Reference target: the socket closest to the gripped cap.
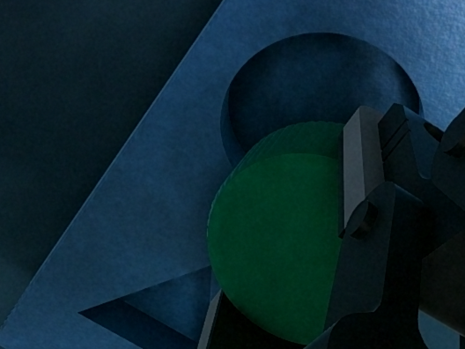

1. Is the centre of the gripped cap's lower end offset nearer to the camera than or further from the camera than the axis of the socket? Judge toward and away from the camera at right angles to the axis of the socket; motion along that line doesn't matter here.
Further
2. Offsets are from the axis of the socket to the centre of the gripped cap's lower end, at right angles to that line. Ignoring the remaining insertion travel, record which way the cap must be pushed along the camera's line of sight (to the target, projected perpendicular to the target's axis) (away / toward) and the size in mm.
Toward, 16.8 mm
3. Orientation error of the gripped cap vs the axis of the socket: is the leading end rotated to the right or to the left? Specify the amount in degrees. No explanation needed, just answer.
Right, 10.0 degrees
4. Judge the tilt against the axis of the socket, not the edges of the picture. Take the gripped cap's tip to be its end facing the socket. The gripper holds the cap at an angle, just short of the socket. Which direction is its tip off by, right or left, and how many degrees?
Right, 10.0 degrees
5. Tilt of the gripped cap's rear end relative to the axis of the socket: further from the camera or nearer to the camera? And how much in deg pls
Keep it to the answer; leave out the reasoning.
Nearer, 6.7 degrees
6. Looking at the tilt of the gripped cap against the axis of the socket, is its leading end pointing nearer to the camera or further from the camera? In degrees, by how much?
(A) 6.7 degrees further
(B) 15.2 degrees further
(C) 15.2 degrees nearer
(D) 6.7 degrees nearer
A
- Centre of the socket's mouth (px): (321,130)
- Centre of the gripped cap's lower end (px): (325,215)
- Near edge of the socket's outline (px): (326,32)
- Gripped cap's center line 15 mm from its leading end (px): (310,250)
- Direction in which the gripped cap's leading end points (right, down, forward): [0.21, -0.27, 0.94]
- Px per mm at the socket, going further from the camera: 4.3
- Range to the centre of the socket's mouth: 13.9 cm
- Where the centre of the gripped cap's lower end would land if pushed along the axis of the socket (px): (325,199)
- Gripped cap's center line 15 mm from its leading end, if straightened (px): (323,259)
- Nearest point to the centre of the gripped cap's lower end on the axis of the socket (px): (321,143)
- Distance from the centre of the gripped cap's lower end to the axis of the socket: 16.9 mm
